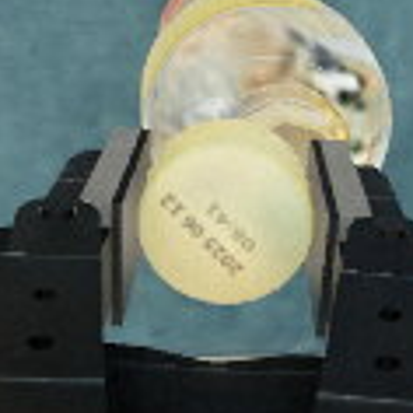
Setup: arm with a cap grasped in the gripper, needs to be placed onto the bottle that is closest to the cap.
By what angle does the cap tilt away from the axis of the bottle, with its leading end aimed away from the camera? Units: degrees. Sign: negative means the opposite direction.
1

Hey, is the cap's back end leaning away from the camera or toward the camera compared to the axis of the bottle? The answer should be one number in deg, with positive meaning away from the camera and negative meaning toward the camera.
-1

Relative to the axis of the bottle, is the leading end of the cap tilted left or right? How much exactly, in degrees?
Right, 3°

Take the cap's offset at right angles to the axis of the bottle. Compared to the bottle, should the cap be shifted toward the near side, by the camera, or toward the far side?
Toward the far side, 4 mm.
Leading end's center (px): (227, 197)
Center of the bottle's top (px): (288, 173)
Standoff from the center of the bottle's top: 16 mm
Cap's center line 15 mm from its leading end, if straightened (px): (230, 225)
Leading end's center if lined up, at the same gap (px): (298, 198)
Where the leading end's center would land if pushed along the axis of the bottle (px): (224, 171)
